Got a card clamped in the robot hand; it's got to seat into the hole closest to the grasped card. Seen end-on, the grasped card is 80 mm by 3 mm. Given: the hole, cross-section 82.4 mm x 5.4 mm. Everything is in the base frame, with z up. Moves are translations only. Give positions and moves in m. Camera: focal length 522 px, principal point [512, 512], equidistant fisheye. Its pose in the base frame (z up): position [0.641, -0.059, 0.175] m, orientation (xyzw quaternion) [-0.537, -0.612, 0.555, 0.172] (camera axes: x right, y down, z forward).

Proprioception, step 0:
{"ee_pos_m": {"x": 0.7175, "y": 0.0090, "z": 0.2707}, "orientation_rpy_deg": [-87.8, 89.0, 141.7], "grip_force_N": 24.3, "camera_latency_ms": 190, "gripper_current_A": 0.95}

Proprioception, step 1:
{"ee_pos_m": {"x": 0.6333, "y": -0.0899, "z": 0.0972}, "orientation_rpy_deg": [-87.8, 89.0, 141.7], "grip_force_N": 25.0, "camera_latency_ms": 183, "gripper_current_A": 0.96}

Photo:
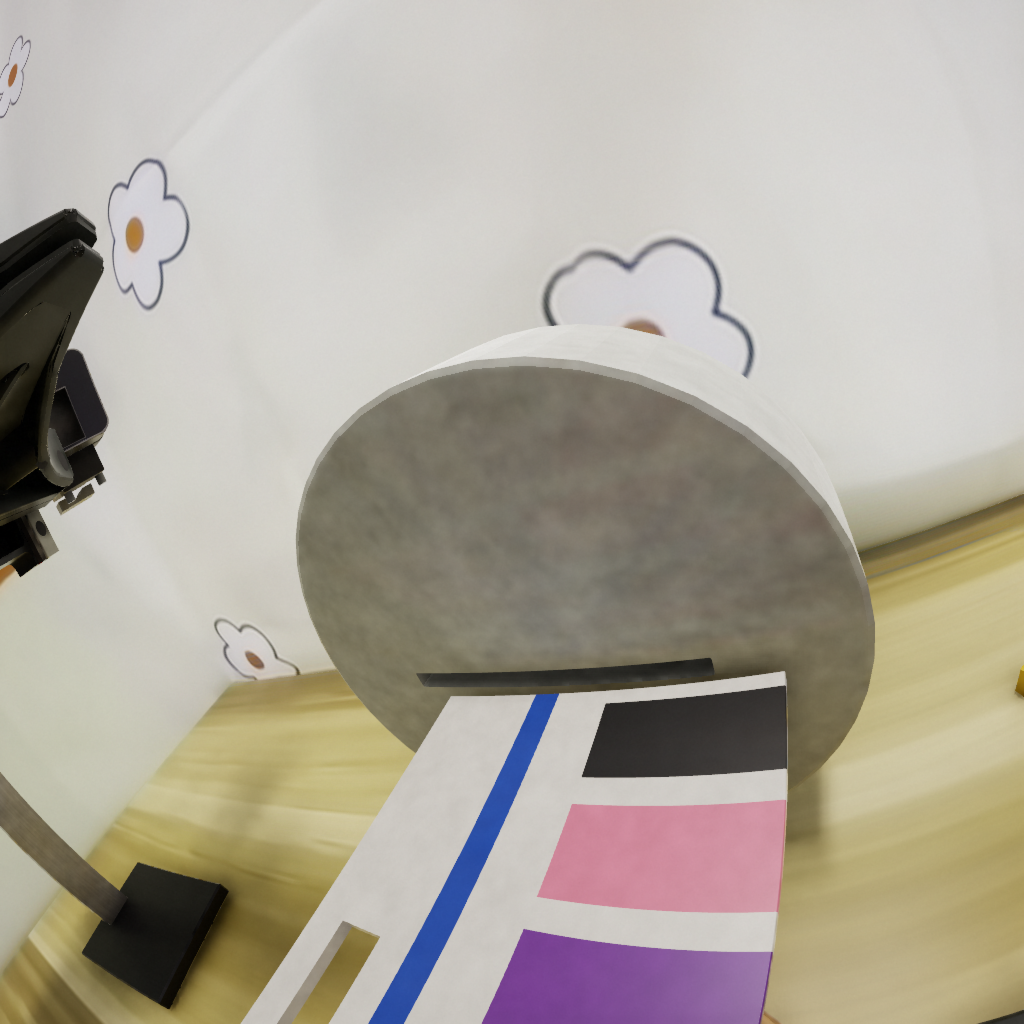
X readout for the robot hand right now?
0.6333
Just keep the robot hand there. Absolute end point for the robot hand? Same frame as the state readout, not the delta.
{"x": 0.6333, "y": -0.0899, "z": 0.0972}
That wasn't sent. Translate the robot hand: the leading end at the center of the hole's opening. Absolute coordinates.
{"x": 0.6243, "y": -0.1072, "z": 0.0947}
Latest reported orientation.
[-87.8, 89.0, 141.7]
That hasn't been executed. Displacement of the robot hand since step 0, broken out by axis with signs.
{"x": -0.0842, "y": -0.0989, "z": -0.1735}
